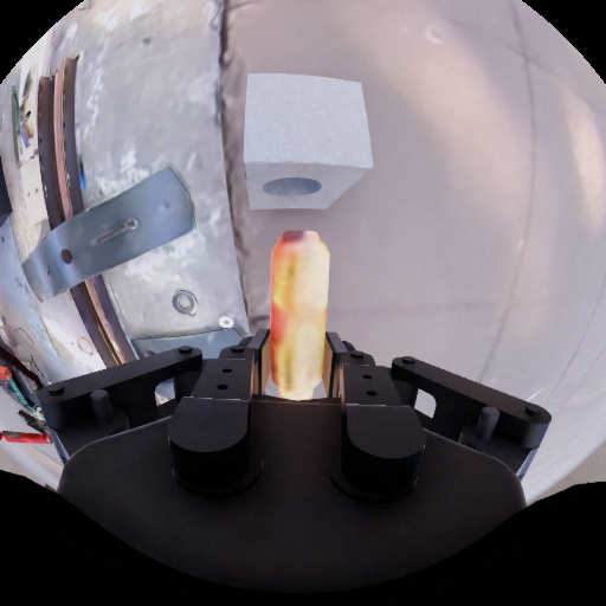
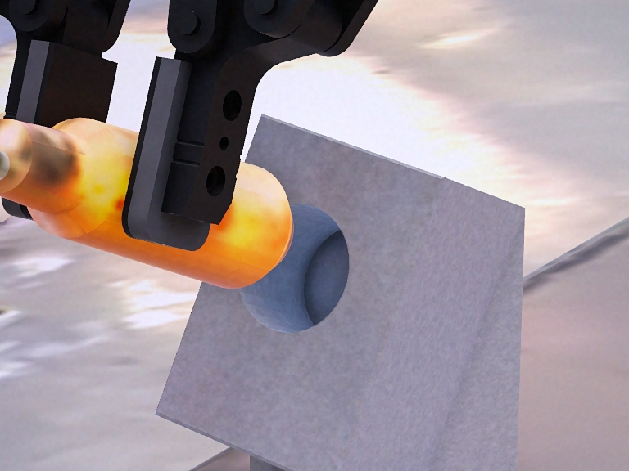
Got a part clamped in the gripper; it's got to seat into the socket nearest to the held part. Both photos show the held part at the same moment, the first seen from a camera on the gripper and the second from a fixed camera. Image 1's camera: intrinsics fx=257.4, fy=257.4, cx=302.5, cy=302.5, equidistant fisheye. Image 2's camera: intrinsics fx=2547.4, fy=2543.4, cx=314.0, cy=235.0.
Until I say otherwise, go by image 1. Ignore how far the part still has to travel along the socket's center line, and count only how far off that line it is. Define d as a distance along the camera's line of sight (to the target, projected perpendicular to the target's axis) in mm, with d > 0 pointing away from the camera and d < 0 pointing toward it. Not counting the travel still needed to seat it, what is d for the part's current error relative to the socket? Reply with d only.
-5.8
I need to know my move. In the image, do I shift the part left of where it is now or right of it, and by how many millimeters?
Left of it, 3.7 mm
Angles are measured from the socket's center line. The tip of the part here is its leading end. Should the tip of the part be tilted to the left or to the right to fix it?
The tip should be tilted to the left.
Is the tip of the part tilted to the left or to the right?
The tip is tilted to the right.
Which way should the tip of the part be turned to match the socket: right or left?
Left
